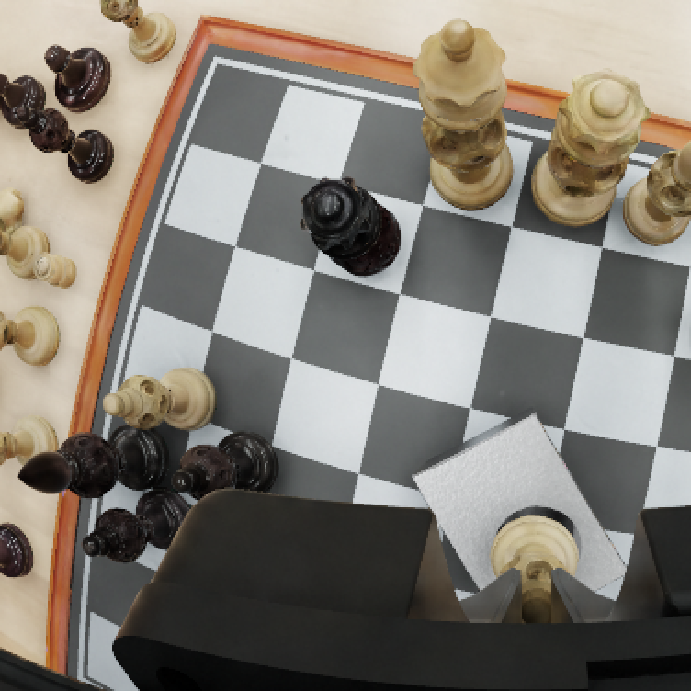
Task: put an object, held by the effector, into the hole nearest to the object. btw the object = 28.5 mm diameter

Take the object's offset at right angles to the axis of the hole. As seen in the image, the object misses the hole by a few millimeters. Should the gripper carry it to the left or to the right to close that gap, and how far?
To the right, 2 mm
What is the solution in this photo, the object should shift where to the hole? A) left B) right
B
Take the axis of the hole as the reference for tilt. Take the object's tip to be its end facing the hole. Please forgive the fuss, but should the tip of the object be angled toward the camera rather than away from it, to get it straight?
Yes
